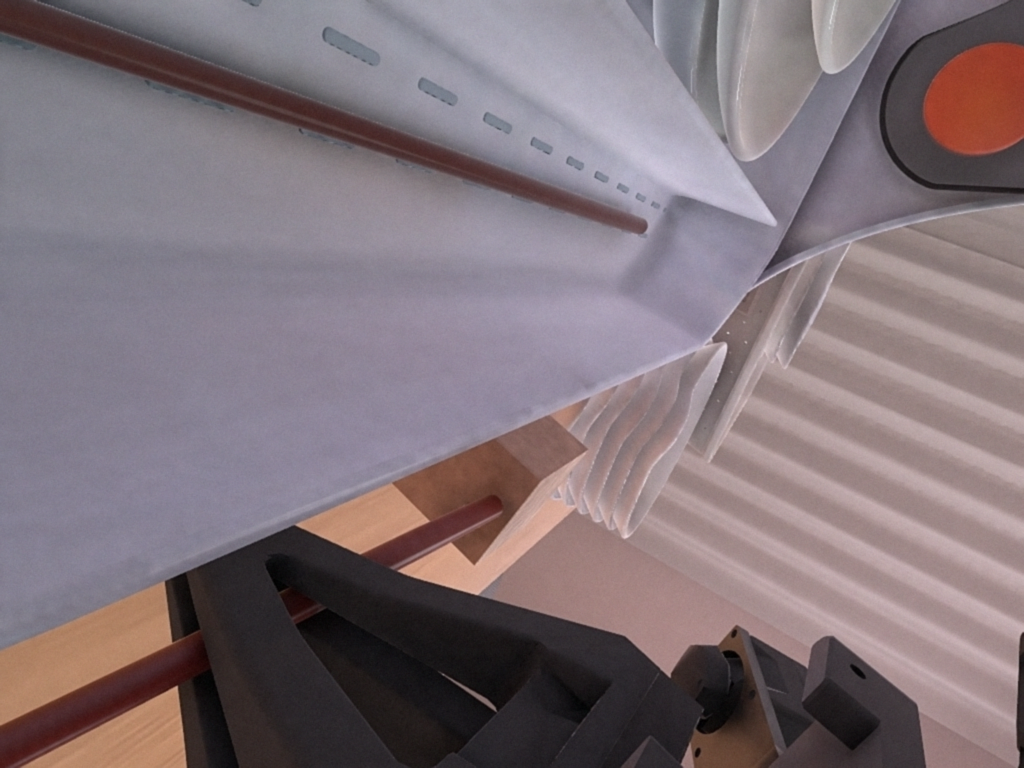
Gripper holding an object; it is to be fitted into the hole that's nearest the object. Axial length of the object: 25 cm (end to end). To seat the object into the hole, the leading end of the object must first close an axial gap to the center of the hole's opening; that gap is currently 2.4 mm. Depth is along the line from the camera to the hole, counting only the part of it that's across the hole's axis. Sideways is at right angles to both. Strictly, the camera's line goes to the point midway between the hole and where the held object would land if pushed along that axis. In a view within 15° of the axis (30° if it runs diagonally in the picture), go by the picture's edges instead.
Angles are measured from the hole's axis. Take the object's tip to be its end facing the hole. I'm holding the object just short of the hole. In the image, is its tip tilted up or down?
Down
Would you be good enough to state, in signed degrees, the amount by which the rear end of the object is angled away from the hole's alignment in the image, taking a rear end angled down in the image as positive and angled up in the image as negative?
-3.3°
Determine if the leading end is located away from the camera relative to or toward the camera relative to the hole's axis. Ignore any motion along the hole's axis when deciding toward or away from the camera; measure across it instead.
toward
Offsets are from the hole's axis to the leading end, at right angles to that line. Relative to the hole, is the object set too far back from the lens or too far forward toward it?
Too far forward toward the lens, 9 mm.
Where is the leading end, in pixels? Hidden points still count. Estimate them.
(492, 506)
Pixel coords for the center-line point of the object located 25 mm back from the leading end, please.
(442, 530)
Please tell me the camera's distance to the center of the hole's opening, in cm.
19.1 cm
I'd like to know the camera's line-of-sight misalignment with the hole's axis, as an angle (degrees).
34.3
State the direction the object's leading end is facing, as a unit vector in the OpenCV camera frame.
[0.46, -0.08, 0.89]
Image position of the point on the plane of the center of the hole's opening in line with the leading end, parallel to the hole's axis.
(496, 503)
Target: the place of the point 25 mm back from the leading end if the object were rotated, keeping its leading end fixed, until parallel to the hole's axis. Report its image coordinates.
(445, 536)
